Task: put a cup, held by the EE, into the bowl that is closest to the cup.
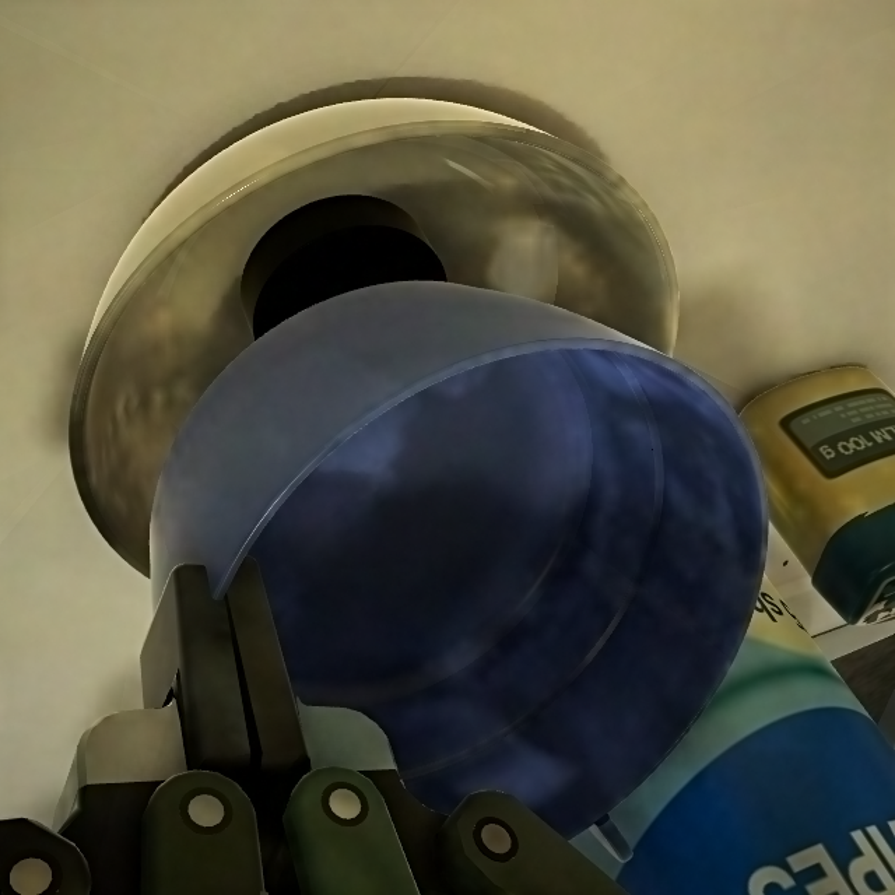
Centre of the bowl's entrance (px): x=400, y=414
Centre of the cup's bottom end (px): x=386, y=505
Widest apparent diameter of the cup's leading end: 473 px
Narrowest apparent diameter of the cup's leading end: 376 px
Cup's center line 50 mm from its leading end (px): x=508, y=643
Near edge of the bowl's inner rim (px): x=295, y=171
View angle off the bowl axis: 46.8°
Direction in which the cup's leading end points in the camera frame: [-0.44, -0.41, 0.80]
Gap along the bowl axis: 0.028 m
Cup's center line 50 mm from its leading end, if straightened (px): x=477, y=713
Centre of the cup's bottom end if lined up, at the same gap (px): x=443, y=503
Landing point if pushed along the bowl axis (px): x=346, y=414
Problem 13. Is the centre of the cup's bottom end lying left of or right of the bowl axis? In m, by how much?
Left, 0.011 m
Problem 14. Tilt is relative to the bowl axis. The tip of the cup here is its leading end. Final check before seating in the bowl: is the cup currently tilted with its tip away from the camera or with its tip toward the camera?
It is tilted with its tip 14.7° away from the camera.
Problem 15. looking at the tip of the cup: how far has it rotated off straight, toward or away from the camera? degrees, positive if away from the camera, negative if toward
+14.7°
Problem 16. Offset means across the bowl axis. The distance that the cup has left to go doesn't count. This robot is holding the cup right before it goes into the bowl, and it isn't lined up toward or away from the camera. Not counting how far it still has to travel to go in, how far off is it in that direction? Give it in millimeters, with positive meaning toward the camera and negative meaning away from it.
+7 mm
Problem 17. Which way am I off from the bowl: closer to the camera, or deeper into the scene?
Closer to the camera.
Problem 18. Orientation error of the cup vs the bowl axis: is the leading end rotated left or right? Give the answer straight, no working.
Left
